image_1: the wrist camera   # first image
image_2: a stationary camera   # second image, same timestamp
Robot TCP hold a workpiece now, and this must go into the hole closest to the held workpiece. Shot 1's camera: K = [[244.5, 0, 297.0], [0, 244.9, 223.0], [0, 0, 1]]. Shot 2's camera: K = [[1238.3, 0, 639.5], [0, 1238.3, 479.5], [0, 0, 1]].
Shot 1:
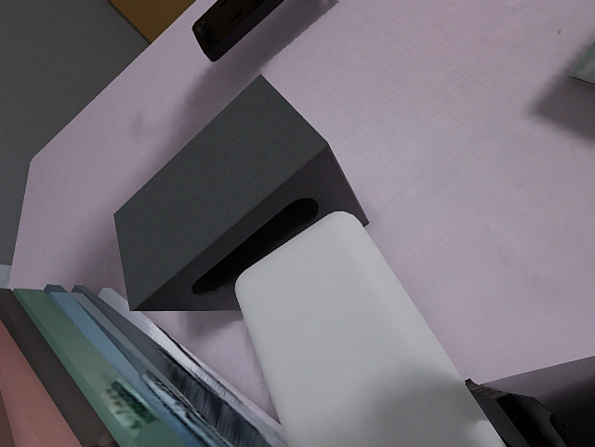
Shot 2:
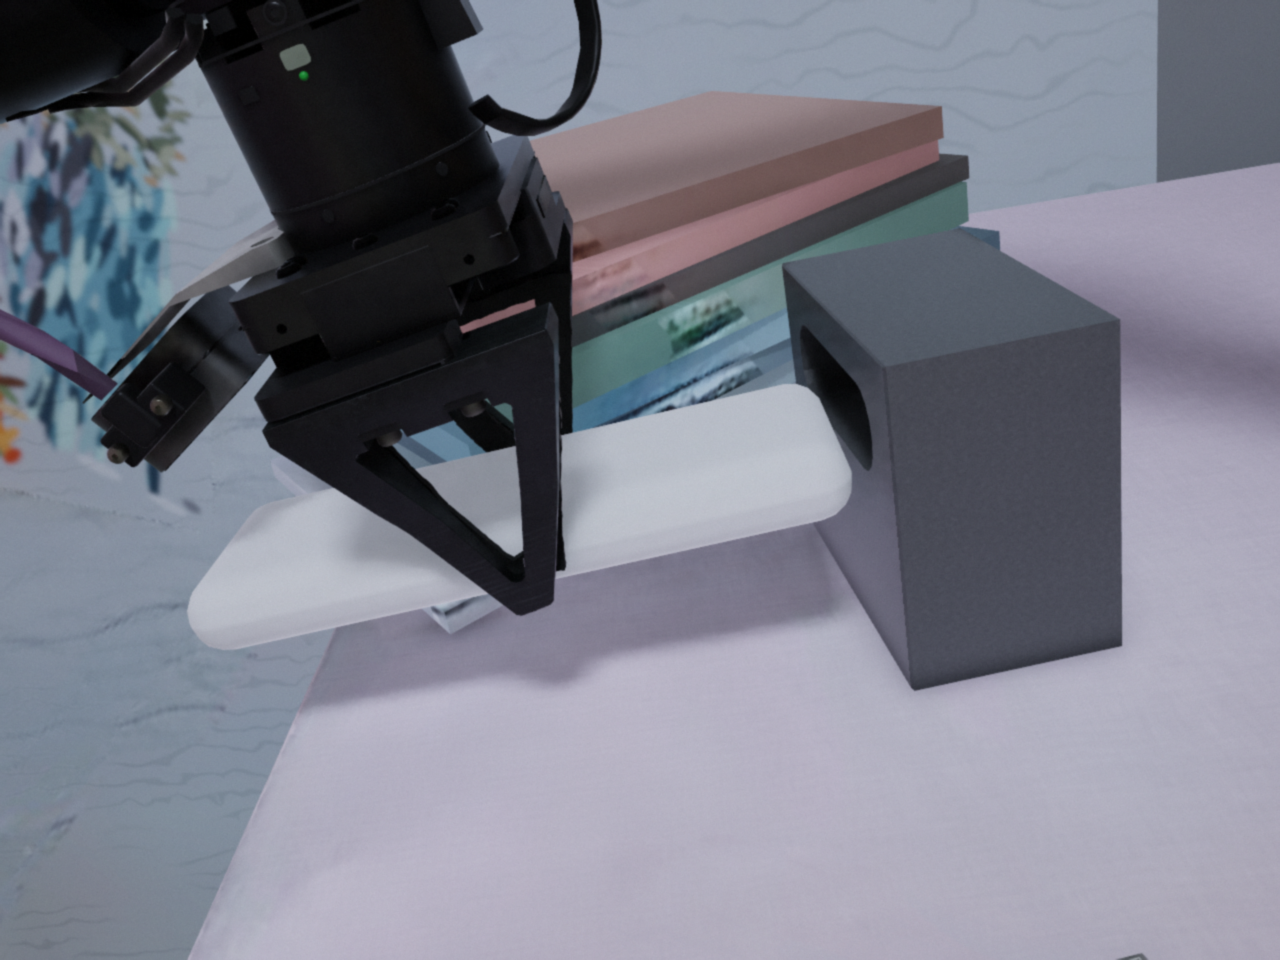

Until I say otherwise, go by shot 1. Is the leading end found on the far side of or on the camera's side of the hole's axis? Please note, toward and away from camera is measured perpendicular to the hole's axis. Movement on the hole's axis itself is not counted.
far side
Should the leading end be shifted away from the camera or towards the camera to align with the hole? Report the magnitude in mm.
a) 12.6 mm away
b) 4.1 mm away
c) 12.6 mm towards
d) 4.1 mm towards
d
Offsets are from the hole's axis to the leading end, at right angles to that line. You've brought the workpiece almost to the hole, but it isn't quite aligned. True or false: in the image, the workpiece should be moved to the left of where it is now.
True
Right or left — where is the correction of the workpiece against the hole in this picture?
Left
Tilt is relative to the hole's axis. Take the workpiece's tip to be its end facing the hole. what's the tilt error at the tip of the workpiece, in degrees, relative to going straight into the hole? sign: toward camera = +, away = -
+6.1°
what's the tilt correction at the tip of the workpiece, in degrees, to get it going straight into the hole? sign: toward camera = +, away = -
-6.1°
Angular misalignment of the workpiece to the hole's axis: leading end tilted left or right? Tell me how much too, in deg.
4.8 degrees right
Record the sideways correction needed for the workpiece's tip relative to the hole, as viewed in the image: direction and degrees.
Left, 4.8°
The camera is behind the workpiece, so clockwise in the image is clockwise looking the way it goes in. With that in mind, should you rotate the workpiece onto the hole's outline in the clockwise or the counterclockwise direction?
Rotate it in the clockwise direction.
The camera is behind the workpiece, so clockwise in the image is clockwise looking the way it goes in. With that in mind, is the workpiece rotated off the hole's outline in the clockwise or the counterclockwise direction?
It's rotated off in the counterclockwise direction.
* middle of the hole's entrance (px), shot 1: (255, 250)
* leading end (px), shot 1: (287, 244)
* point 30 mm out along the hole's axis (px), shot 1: (285, 307)
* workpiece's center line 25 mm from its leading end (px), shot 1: (310, 291)
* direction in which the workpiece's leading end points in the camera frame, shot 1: [-0.43, -0.81, 0.41]
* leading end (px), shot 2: (837, 439)
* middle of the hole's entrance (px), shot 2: (833, 393)
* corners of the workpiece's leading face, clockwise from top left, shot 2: (819, 389), (850, 458), (857, 497), (825, 423)
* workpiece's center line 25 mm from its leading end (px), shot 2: (748, 459)
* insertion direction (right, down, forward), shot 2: [0.98, -0.20, 0.05]
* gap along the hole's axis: 3.2 mm
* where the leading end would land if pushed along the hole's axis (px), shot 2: (848, 437)
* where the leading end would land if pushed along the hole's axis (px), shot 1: (284, 239)
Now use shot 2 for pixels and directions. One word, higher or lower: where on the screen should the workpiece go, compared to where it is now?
higher
